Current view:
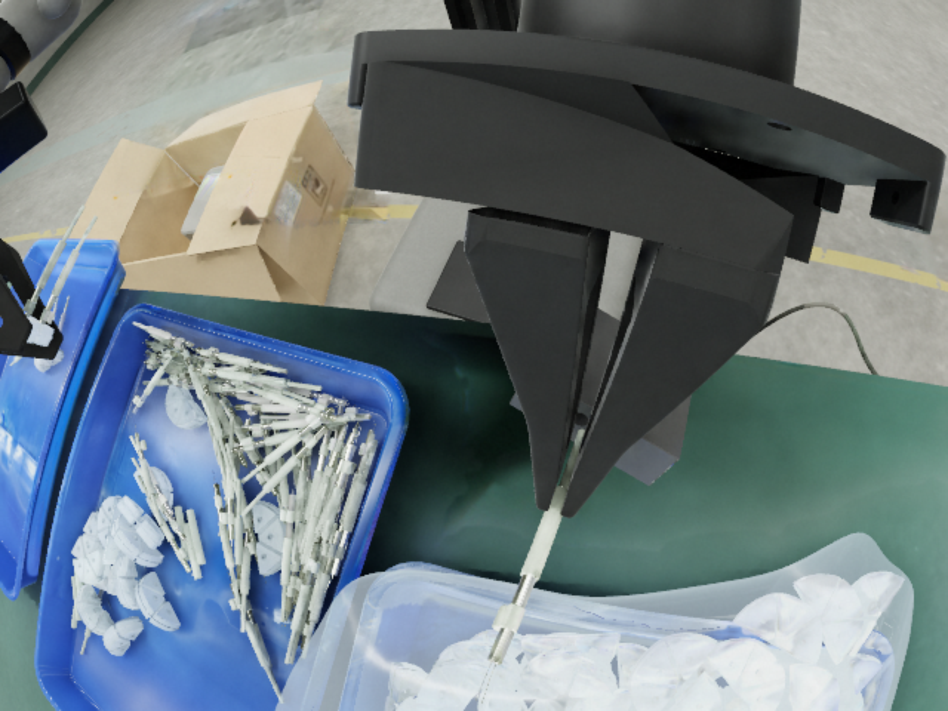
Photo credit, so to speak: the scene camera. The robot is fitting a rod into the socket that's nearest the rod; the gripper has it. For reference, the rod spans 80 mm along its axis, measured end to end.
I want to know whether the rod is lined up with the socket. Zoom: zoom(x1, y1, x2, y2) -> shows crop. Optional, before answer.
zoom(500, 380, 650, 530)
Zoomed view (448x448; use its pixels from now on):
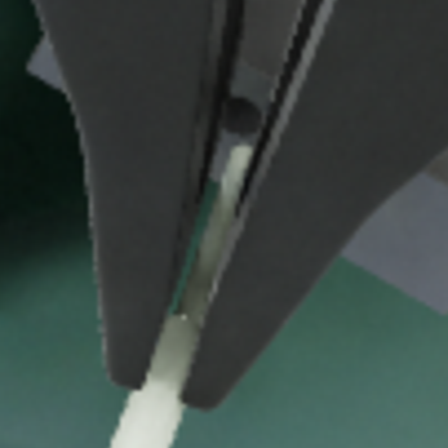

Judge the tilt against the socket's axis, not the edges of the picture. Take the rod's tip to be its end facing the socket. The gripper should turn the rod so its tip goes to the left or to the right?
So the tip goes to the right.

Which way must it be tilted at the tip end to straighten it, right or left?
right

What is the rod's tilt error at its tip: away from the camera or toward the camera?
The tip is off by 5° toward the camera.

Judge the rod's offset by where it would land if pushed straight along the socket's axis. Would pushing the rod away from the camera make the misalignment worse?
No

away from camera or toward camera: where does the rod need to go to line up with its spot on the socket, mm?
away from camera, 2.5 mm
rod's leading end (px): (244, 151)
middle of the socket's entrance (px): (237, 115)
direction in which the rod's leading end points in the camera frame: [0.39, -0.64, 0.66]
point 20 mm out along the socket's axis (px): (174, 256)

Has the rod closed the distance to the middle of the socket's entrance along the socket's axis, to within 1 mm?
no
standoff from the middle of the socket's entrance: 6.5 mm
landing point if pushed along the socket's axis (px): (262, 108)
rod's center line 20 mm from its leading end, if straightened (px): (178, 302)
